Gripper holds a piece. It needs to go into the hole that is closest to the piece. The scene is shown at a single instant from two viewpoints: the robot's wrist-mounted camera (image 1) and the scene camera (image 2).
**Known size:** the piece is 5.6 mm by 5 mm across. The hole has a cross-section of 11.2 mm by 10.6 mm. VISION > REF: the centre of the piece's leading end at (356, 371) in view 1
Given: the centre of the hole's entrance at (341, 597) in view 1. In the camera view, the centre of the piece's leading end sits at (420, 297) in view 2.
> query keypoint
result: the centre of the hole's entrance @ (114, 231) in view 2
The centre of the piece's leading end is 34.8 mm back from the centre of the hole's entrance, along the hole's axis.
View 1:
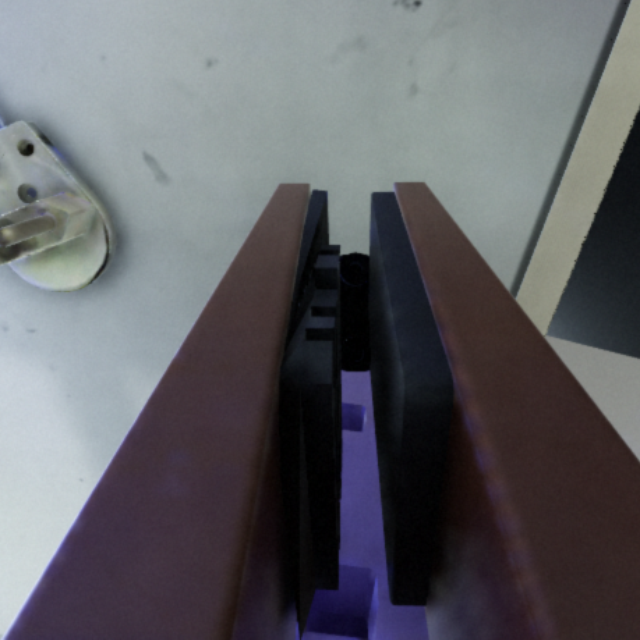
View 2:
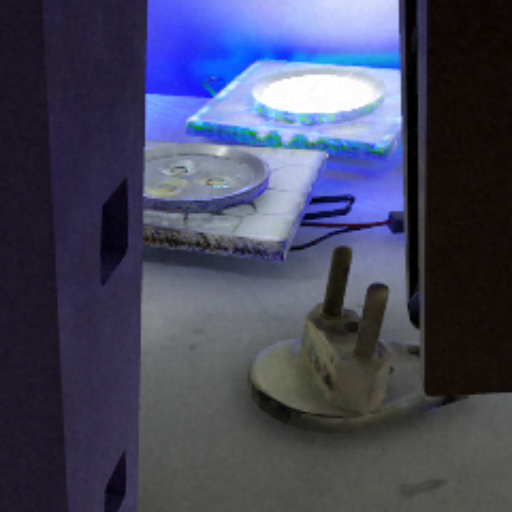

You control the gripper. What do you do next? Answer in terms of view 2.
Tilt the piece's tail end 20 deg up in the image and 19 deg closer to the camera, pivoting on its leading end. Shift the piece 4 mm up in the image and 5 mm closer to the camera. Then push it straight in.
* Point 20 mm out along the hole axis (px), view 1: (359, 488)
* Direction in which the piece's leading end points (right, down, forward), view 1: [0.00, 0.98, -0.21]
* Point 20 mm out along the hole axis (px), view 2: (284, 248)
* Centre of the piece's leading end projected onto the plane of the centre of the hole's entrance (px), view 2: (120, 262)
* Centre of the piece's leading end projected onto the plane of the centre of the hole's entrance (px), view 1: (327, 562)

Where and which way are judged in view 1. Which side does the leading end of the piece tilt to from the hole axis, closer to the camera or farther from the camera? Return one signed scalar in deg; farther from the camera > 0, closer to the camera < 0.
-25

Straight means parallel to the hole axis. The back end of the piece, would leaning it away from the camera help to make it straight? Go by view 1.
No
